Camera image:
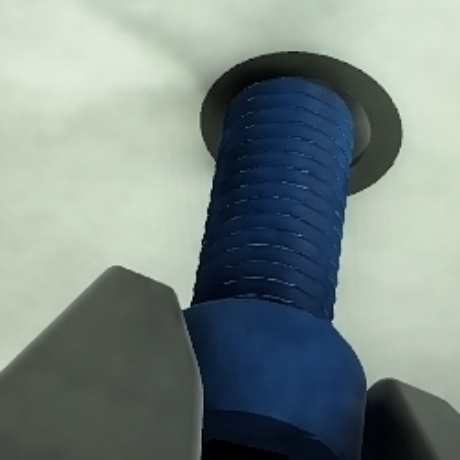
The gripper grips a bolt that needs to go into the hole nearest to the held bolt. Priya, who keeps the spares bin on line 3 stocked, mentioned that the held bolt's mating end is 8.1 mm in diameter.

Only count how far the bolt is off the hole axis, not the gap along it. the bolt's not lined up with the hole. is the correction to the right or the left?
to the right
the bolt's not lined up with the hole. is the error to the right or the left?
to the left
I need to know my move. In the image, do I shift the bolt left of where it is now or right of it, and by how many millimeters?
Right of it, 0.7 mm
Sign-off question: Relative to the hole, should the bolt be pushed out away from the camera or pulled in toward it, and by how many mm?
Out away from the camera, 1.5 mm
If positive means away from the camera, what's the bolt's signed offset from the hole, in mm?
-1.5 mm
